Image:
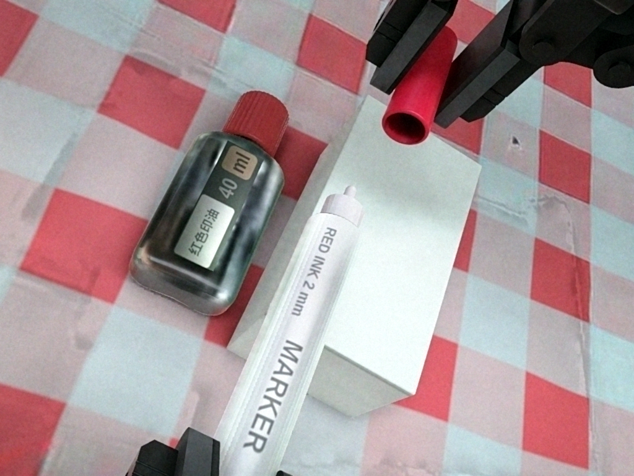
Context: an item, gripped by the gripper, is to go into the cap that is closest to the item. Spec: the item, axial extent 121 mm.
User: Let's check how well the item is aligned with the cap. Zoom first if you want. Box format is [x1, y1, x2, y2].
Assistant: [190, 20, 470, 300]
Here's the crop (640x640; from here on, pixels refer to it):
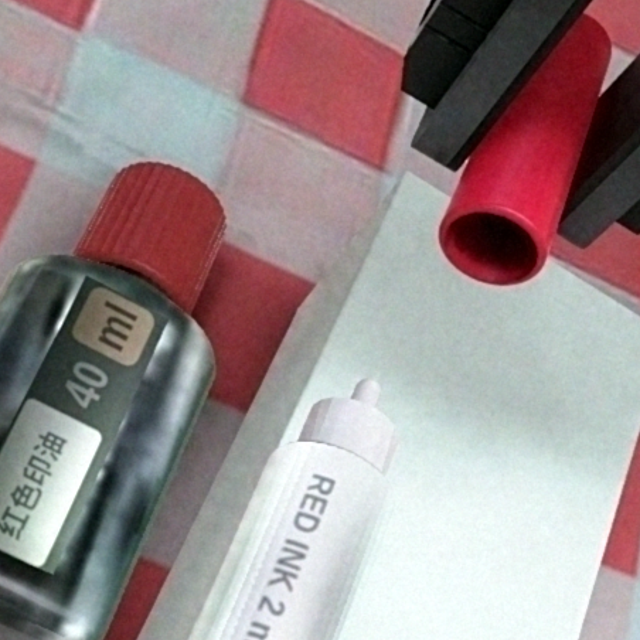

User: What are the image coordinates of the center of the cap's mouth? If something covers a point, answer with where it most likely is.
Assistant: [490, 248]

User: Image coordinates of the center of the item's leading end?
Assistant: [372, 381]

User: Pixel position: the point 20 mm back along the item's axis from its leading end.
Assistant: [315, 522]

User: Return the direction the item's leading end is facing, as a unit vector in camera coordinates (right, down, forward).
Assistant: [0.33, -0.79, 0.51]

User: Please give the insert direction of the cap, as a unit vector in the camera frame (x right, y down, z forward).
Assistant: [0.34, -0.79, 0.52]

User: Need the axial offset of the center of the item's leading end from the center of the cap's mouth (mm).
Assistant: 27.1

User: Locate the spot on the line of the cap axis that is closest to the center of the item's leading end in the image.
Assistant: [428, 413]

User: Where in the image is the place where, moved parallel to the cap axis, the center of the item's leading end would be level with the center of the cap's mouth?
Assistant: [439, 217]

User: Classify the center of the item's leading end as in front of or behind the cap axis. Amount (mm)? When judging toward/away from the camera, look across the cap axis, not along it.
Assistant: 1.9 mm in front

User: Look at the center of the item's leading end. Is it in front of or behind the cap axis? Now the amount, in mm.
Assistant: 1.9 mm in front

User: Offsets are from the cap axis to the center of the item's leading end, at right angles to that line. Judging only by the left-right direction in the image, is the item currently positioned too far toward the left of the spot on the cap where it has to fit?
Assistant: Yes

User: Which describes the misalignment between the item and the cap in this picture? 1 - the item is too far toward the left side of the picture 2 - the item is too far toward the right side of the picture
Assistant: 1

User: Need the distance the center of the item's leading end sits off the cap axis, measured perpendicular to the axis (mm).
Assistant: 7.5
